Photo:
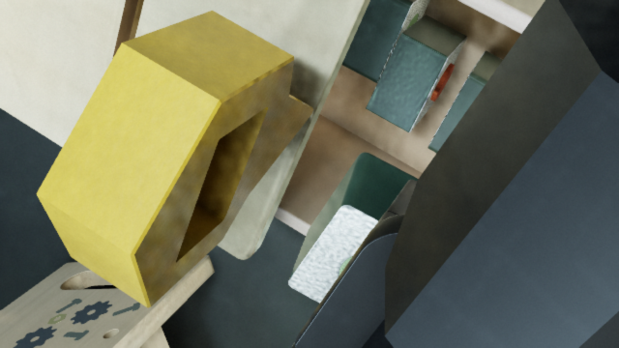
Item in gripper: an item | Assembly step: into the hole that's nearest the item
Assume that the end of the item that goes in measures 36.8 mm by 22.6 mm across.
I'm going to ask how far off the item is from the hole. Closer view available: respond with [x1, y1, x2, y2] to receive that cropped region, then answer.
[120, 0, 430, 310]
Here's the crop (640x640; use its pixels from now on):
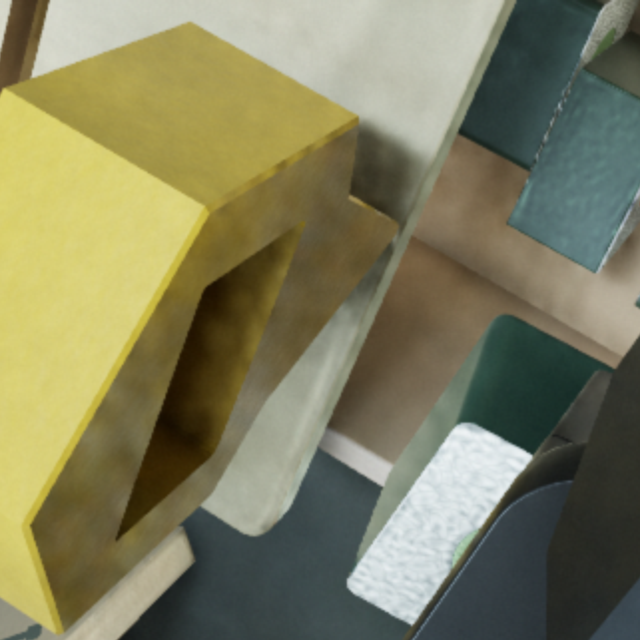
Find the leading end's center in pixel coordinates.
(417, 449)
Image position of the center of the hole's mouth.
(210, 380)
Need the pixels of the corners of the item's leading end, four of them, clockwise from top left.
(496, 304), (456, 417), (341, 588), (385, 474)
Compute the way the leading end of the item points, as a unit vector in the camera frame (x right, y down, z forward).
[-0.89, -0.46, -0.07]
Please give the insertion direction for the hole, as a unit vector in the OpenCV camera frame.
[-0.85, -0.50, 0.16]
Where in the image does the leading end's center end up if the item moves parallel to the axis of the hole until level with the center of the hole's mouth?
(244, 345)
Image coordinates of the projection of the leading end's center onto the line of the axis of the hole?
(387, 489)
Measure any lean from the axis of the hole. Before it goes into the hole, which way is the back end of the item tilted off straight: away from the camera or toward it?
The back end is tilted 13° away from the camera.
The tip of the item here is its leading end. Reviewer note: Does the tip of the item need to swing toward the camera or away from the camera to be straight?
The tip needs to swing 13° away from the camera.
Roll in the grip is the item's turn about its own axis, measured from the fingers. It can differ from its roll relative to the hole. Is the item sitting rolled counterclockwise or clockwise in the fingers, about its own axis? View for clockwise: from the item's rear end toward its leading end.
Counterclockwise
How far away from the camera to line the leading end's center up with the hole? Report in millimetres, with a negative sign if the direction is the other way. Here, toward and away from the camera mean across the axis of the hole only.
-5.0
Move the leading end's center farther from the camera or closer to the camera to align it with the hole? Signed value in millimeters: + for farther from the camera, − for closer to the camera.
-5.0
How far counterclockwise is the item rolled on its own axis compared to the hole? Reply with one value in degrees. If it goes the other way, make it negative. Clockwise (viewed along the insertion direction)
9
